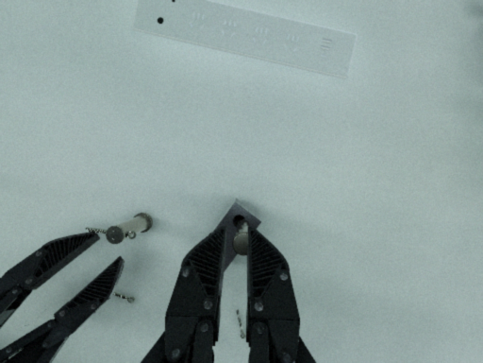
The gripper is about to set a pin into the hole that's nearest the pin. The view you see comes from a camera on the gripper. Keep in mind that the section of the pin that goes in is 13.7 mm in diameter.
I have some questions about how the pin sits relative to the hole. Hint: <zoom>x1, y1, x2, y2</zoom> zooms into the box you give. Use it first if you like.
<zoom>190, 160, 290, 260</zoom>
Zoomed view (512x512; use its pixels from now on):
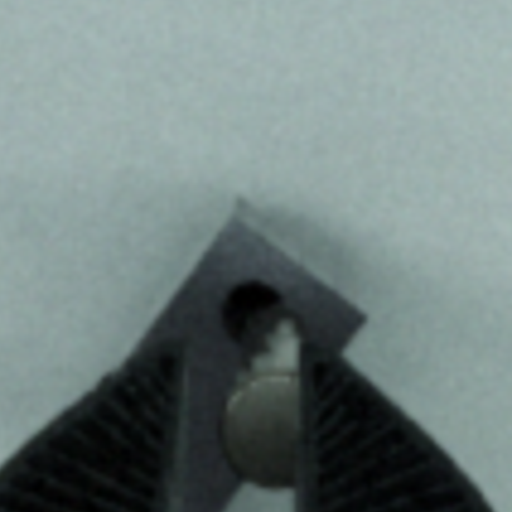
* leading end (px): (276, 338)
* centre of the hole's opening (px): (253, 314)
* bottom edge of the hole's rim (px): (253, 347)
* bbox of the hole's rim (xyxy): [220, 281, 286, 347]
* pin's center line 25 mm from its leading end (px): (277, 368)
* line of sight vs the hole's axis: 12°
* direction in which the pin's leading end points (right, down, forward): [0.00, -0.01, 1.00]
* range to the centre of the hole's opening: 24.5 cm
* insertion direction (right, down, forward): [0.00, -0.02, 1.00]
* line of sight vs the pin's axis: 12°
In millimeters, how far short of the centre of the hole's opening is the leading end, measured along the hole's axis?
Unclear when looking along the axis: probably 0 to 24 mm. A side view would settle it.
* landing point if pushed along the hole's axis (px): (275, 323)
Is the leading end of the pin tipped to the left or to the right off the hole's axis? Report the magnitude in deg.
0°
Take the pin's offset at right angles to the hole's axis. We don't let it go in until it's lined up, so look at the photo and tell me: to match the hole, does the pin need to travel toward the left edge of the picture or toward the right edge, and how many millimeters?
Toward the left edge, 4.8 mm
